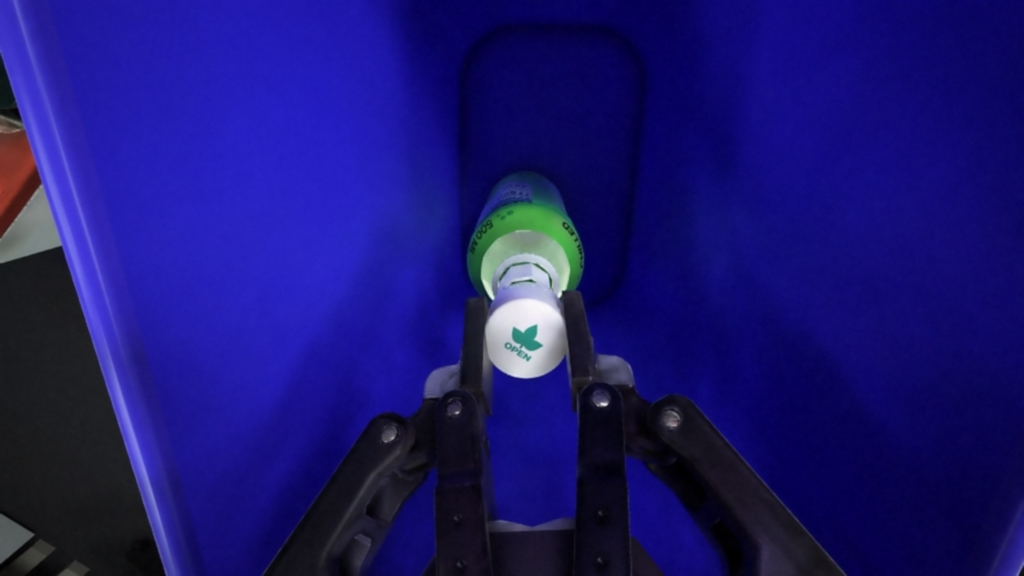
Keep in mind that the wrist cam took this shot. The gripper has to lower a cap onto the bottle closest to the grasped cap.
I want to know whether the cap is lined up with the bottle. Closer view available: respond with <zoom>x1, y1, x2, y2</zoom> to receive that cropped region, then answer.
<zoom>460, 250, 580, 370</zoom>
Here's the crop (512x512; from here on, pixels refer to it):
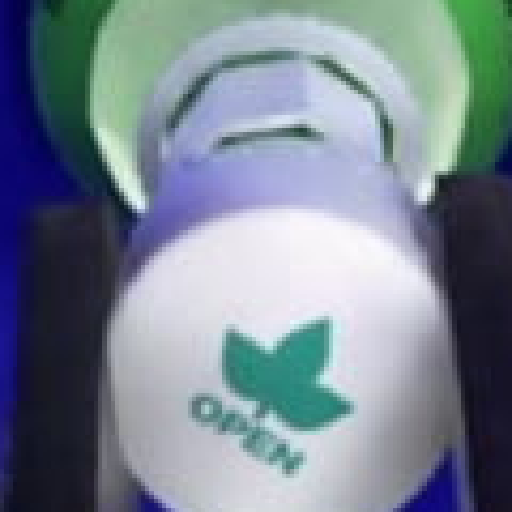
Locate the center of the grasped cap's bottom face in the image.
(283, 293)
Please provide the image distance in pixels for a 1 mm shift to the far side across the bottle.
9.0
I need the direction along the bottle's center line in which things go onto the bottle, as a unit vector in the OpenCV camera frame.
[0.03, -0.37, 0.93]
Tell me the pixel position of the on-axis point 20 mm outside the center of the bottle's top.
(279, 310)
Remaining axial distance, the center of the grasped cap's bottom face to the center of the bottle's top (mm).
20 mm
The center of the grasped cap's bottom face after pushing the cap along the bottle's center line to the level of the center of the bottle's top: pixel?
(282, 205)
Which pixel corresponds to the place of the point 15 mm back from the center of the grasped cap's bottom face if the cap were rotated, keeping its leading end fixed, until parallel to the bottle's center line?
(284, 372)
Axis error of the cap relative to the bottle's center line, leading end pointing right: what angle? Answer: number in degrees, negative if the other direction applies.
1
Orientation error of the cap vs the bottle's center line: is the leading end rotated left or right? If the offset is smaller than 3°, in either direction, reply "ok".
ok
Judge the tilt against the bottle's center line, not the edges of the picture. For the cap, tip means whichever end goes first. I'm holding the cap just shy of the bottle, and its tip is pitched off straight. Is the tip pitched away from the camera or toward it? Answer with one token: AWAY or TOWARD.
AWAY
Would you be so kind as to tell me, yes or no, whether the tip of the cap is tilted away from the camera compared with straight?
Yes
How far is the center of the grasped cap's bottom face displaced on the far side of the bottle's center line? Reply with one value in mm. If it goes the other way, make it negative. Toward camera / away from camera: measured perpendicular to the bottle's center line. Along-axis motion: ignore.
-2
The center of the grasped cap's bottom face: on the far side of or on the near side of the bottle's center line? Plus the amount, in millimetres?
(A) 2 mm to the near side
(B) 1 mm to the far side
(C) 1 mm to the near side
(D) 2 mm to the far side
A
